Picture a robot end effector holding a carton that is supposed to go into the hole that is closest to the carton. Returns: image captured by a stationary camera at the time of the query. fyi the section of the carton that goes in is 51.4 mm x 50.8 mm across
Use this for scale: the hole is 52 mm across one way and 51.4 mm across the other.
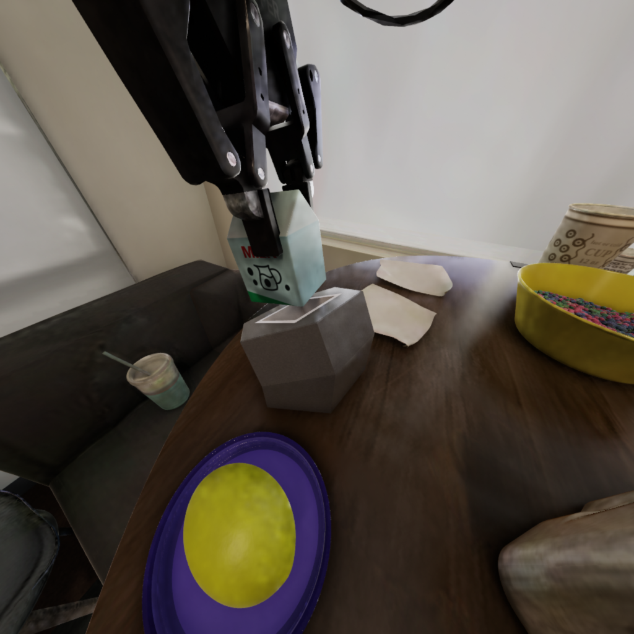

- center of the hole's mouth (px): [297, 308]
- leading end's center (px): [290, 290]
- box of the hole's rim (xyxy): [260, 295, 335, 321]
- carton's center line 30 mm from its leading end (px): [282, 258]
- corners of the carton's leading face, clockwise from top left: [251, 302], [280, 277], [326, 279], [303, 308]
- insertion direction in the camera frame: [0.32, 0.90, 0.28]
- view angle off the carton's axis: 64°
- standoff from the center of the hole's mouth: 17.4 mm
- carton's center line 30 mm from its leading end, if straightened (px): [278, 257]
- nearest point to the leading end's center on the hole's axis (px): [290, 290]
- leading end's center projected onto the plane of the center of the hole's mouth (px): [297, 308]

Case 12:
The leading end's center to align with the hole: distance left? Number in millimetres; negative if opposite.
-0.1

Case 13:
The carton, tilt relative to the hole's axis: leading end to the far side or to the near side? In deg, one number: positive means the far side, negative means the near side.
19

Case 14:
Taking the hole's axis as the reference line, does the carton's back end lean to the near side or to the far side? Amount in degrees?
near side, 19°

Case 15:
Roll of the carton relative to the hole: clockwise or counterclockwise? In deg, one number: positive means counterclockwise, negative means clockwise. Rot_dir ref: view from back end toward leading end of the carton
15

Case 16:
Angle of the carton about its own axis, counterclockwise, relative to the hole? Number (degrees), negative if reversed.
15

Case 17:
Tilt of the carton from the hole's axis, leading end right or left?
left

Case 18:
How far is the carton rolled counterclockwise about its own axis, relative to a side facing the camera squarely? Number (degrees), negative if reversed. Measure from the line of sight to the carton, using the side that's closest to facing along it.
-35

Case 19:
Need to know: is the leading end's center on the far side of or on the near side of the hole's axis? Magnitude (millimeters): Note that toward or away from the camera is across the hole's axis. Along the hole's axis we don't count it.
Hard to tell from this view: somewhere between 4.0 mm to the near side and 14.0 mm to the far side. I'd look again from closer, or from another side.
